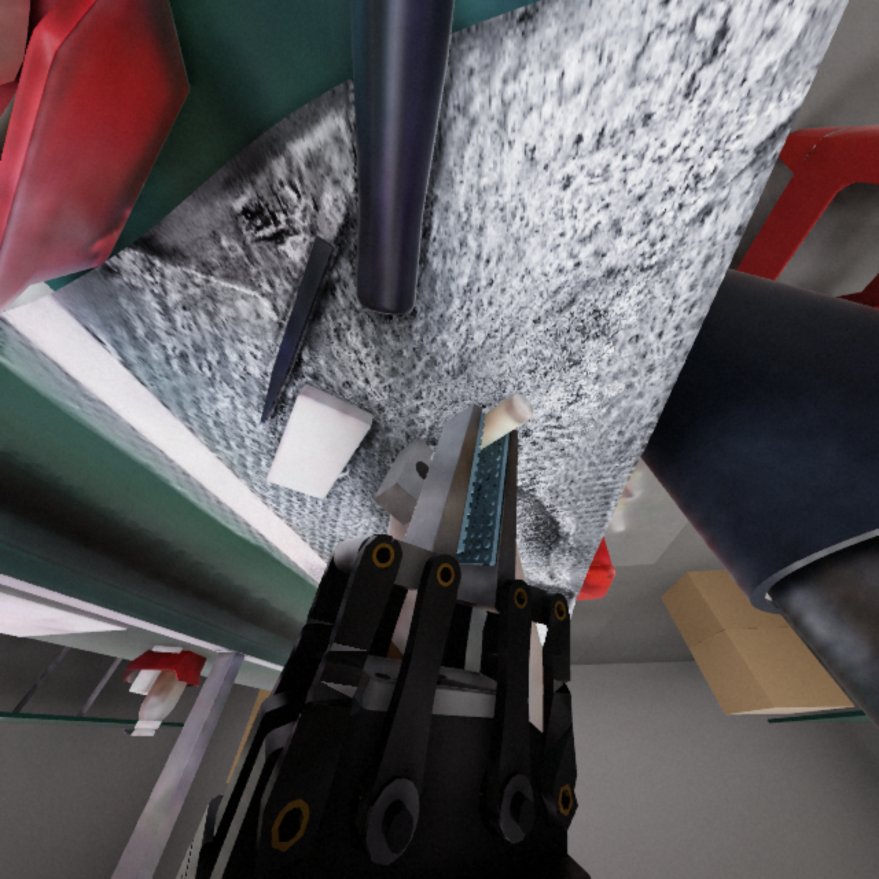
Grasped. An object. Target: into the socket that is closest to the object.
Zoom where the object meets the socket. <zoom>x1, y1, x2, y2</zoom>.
<zoom>360, 410, 500, 550</zoom>
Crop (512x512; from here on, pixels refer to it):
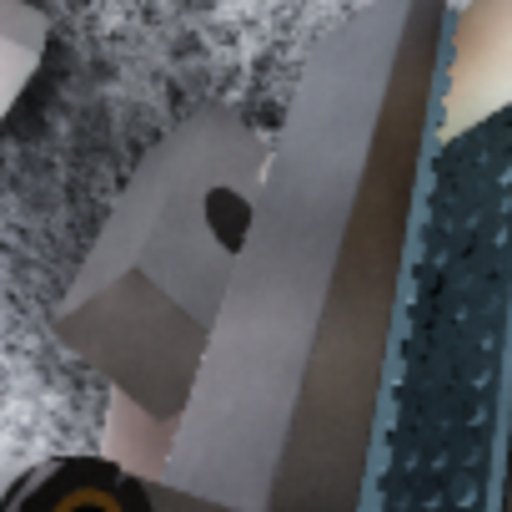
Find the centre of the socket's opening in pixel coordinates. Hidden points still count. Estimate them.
(234, 222)
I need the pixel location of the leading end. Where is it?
(289, 191)
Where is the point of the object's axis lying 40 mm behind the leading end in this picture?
(467, 69)
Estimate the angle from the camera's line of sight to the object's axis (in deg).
43 degrees
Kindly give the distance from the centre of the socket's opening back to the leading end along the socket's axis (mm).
19.3 mm
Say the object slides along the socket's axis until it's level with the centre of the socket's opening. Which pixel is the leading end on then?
(205, 249)
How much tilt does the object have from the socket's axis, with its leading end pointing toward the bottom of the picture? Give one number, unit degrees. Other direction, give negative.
0
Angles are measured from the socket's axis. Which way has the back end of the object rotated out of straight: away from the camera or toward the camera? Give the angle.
Toward the camera, 16°
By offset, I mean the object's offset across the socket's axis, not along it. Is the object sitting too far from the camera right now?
No
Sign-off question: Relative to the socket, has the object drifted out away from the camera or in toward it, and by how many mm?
In toward the camera, 11.1 mm
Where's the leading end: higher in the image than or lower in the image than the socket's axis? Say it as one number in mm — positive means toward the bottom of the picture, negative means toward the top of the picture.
1.0
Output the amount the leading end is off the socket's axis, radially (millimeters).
11.2 mm
